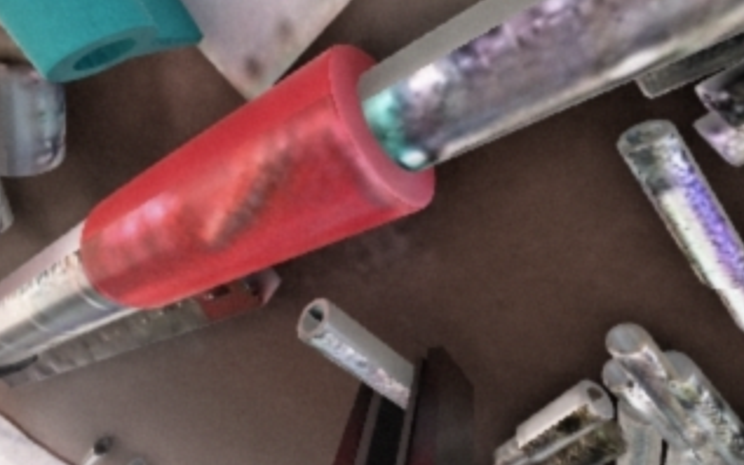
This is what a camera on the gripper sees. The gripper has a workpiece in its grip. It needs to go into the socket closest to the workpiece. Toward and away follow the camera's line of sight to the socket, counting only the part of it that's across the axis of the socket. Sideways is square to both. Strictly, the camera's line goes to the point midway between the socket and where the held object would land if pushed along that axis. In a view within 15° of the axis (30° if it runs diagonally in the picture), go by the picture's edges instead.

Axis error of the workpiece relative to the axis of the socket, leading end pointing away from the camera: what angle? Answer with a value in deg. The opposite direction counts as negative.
-10
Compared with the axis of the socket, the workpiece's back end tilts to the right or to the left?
right
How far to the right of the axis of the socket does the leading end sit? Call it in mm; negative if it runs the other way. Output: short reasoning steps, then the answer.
Leading end at [312, 318], socket at [106, 54]
Gap along the axis ≈ 60.0 mm
Pushed straight in, it lands at [121, 50]
Its miss has a component of 14.5 px to the right
Scale that way ≈ 6.73 px/mm
Offset = 14.5 / 6.73 = 2.2 mm
So: 2.2
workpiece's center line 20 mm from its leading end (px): [371, 360]
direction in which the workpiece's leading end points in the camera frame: [-0.59, -0.67, -0.46]
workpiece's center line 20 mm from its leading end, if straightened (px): [362, 387]
